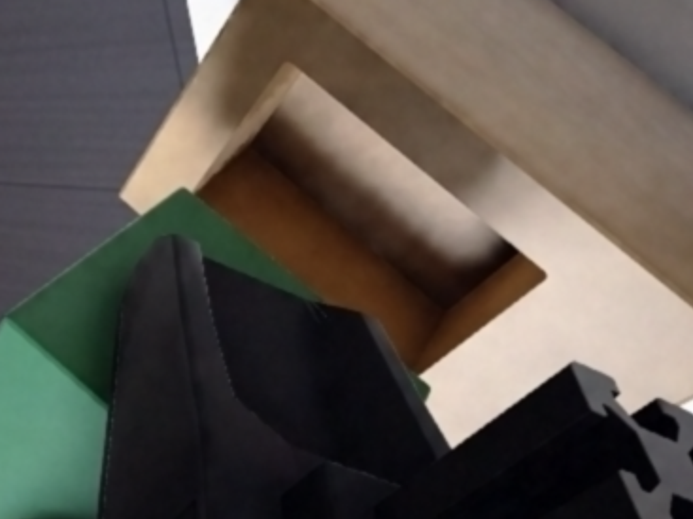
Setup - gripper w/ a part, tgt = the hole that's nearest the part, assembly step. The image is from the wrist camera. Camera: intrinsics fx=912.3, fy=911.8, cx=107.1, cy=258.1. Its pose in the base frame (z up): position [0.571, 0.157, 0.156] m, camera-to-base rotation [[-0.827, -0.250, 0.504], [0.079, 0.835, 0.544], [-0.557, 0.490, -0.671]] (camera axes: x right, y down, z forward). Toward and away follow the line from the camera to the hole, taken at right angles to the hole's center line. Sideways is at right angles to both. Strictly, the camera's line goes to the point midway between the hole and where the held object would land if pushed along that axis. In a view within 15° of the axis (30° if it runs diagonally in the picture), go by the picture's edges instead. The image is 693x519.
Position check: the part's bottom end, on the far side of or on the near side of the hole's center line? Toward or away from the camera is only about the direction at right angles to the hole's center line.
Far side
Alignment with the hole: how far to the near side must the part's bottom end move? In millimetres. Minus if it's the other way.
5
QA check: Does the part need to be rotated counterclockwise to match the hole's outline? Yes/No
No
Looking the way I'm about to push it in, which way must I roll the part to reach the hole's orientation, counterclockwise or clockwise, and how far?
Clockwise, 3°.
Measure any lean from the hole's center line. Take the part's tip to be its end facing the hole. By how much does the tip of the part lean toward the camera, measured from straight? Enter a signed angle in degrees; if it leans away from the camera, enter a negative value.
-9°
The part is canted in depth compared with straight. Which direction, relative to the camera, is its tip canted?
Away from the camera
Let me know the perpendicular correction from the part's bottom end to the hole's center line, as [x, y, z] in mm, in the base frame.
[-2.8, -3.6, 0.0]
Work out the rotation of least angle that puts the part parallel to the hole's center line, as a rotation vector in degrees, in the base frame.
[-8, 4, 0]
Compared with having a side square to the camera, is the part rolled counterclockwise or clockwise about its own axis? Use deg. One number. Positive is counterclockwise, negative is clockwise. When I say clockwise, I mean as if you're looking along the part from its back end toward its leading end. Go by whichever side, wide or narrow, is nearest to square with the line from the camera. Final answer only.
0
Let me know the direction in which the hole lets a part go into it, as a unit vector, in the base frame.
[0.00, 0.00, -1.00]
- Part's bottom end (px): (249,347)
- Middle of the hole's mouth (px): (347,235)
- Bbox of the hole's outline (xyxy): [184, 59, 550, 390]
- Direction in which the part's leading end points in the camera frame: [0.50, -0.38, 0.78]
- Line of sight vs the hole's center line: 37 deg
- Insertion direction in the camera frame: [0.56, -0.49, 0.67]
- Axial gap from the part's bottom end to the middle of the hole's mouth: 25 mm
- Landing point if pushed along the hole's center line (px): (327,251)
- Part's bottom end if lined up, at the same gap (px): (270,330)
